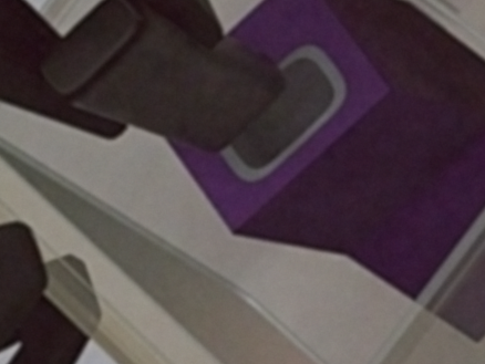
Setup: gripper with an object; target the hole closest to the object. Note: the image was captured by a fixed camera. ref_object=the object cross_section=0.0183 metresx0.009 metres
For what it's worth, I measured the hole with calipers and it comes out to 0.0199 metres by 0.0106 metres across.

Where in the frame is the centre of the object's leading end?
x=239, y=104

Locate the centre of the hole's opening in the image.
x=280, y=113

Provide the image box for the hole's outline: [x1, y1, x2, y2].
[226, 57, 334, 169]

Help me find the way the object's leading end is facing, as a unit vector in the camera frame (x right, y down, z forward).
[0.34, 0.16, 0.93]

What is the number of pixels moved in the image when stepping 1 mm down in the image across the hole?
6.3

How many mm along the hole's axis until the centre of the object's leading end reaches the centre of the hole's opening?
5.8 mm

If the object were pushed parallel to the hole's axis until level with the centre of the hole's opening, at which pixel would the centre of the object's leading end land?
x=255, y=108

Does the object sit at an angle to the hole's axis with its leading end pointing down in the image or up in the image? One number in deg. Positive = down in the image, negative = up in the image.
3

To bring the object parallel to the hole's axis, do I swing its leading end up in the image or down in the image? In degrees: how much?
Up, 3°

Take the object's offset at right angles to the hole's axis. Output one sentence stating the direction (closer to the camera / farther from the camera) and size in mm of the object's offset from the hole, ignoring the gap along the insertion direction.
The object is 4.4 mm farther from the camera.

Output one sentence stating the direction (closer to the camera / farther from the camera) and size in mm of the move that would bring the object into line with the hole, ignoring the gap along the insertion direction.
Move it 4.4 mm closer to the camera.

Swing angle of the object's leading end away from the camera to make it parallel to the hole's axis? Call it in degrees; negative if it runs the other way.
-4

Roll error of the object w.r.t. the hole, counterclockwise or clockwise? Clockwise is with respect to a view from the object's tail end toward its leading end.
Counterclockwise
